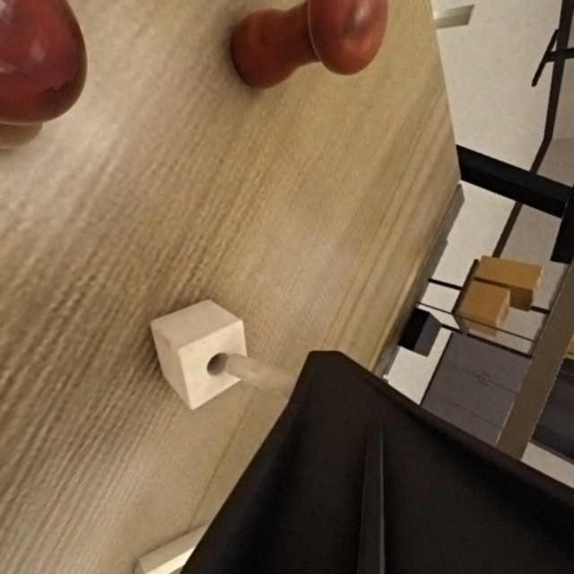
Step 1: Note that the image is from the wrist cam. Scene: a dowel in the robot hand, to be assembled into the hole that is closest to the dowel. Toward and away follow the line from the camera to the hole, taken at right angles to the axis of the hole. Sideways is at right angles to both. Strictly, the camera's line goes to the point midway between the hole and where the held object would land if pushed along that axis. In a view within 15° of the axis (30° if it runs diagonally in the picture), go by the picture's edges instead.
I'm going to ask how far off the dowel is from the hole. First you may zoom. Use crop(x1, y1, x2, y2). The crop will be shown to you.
crop(160, 310, 300, 450)
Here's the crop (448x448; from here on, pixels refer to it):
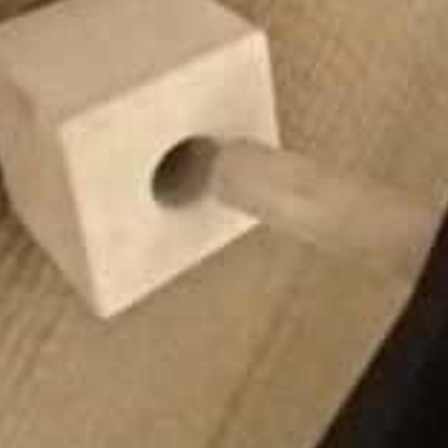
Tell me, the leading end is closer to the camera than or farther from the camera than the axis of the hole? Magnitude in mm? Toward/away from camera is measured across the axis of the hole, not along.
4.4 mm farther
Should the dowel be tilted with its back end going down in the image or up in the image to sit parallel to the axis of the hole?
down
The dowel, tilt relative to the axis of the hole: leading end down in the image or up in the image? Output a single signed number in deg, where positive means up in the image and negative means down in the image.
-13
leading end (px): (234, 170)
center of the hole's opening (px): (189, 174)
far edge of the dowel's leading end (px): (252, 185)
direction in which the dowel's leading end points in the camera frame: [-0.79, -0.10, 0.60]
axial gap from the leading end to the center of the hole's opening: 1.4 mm
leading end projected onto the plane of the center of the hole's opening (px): (228, 165)
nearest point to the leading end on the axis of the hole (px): (195, 179)
